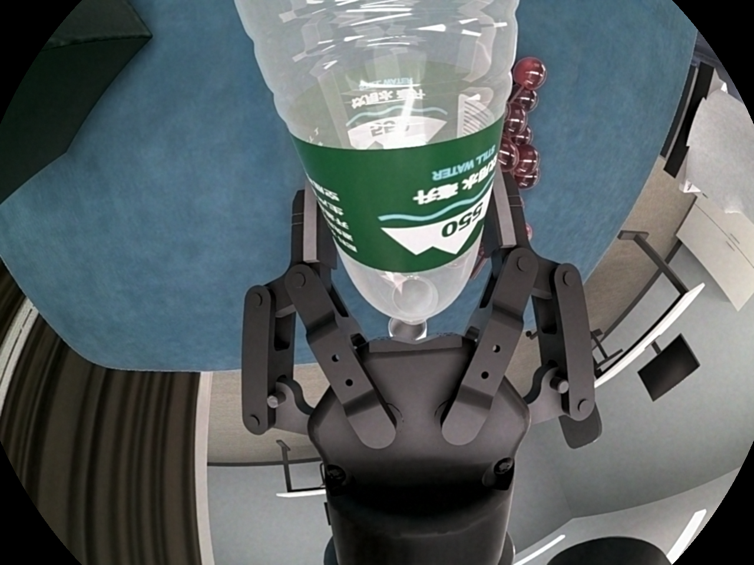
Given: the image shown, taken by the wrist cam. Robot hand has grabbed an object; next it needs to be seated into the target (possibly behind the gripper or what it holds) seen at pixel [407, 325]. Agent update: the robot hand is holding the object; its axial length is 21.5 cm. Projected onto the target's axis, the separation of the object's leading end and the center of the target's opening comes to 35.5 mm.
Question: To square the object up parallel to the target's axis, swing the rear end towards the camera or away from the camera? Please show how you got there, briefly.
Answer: Leading end at (413, 307)
50 mm back along its center line: (411, 271)
If it were straight, that would be at (410, 256)
The difference has a component of 13.5 px towards the camera
At about 1.25 px/mm, that's 13.5 / 1.25 = 10.8 mm
Its rear end leans asin(10.8 / 50) = 12° that way, so its leading end points away from the camera
Answer: Away

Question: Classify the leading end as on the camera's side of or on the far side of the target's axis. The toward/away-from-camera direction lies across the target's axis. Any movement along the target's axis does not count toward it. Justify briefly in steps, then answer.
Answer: Leading end at (413, 307), target at (407, 325)
Gap along the axis ≈ 35.5 mm
Pushed straight in, it lands at (415, 333)
Its miss has a component of 8.3 px towards the camera
Scale that way ≈ 1.03 px/mm
Offset = 8.3 / 1.03 = 8.1 mm
Answer: Camera's side
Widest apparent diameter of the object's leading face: 36 px
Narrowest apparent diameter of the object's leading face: 33 px
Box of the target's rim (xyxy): [390, 311, 424, 339]
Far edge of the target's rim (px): (406, 311)
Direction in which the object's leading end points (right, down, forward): [0.14, 0.48, 0.87]
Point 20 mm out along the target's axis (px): (406, 311)
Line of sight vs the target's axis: 32°
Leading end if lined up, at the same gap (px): (405, 299)
